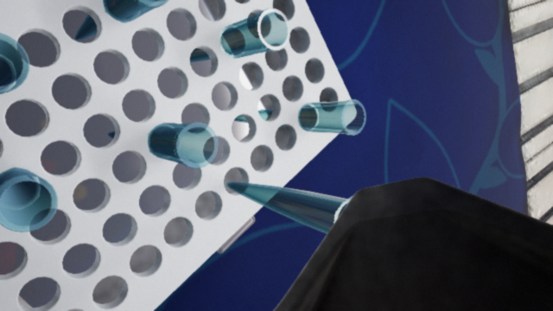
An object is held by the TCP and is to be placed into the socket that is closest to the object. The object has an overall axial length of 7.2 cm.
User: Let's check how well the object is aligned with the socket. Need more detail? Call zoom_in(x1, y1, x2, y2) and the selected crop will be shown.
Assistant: zoom_in(180, 130, 300, 250)
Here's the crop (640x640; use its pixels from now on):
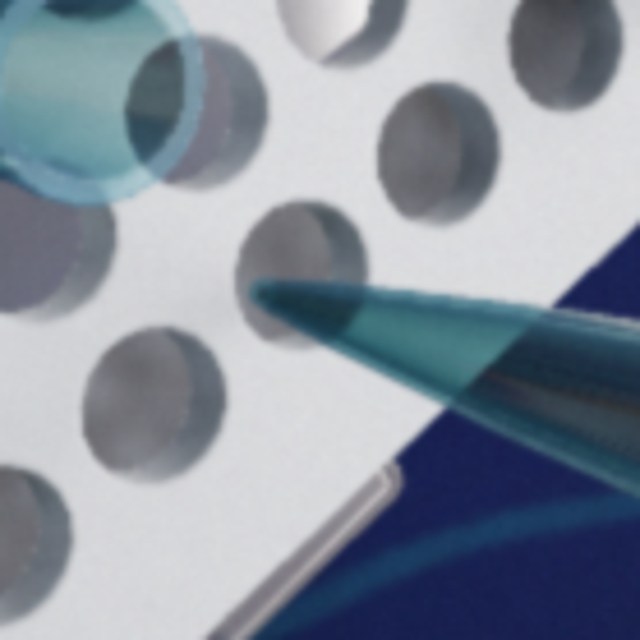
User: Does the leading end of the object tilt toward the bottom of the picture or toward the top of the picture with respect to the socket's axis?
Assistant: up
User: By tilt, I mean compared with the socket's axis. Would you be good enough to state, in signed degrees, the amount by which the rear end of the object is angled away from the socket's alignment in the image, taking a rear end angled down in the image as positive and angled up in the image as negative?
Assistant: +2°
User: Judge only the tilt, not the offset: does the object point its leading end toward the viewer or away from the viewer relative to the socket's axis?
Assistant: away
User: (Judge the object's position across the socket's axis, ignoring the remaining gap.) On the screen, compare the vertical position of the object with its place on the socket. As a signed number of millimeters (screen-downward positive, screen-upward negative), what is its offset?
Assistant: +1.3 mm
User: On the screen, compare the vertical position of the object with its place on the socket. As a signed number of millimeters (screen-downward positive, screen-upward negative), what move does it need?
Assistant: -1.3 mm
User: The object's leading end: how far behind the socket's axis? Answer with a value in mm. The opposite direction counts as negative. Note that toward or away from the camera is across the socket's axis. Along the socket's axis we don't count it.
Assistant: -2.3
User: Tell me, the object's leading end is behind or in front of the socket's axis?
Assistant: in front
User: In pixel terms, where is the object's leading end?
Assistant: (262, 292)
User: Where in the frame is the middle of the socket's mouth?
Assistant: (302, 275)
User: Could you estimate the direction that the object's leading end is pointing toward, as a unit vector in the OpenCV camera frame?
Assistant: [-0.50, -0.06, 0.86]
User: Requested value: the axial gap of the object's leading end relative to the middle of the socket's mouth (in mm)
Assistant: 0.2
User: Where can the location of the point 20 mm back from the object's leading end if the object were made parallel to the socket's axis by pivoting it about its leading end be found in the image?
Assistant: (483, 343)
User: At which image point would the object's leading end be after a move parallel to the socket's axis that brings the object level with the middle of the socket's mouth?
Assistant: (260, 292)
